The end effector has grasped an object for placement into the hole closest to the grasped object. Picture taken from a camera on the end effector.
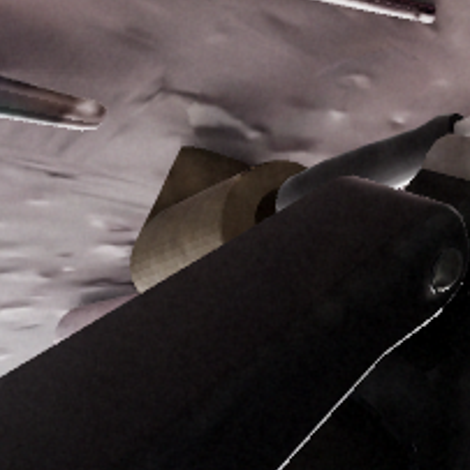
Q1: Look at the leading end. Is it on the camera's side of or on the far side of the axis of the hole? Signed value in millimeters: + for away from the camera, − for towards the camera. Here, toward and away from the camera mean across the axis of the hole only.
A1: -8

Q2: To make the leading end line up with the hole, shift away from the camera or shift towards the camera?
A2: Away
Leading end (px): [289, 204]
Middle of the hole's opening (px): [285, 215]
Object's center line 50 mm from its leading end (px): [395, 160]
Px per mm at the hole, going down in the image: 2.6
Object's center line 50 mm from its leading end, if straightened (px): [396, 161]
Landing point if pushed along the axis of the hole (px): [261, 215]
